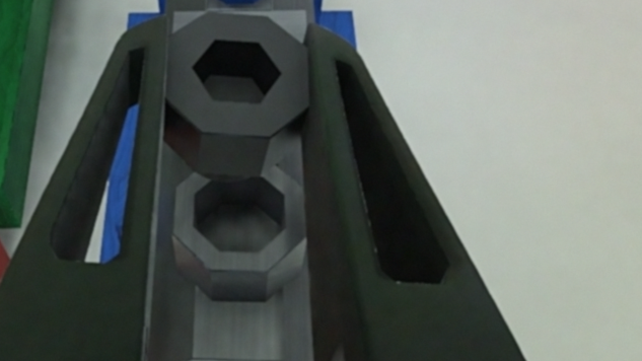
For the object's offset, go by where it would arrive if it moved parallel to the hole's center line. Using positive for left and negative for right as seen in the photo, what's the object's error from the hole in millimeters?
+3 mm

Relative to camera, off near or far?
Far

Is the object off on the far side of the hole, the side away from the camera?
Yes

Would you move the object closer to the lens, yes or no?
Yes

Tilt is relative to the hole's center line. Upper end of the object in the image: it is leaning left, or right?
right

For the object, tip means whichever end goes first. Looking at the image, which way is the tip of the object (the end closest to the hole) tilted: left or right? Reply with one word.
left

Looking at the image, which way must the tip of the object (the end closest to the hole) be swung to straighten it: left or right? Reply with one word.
right
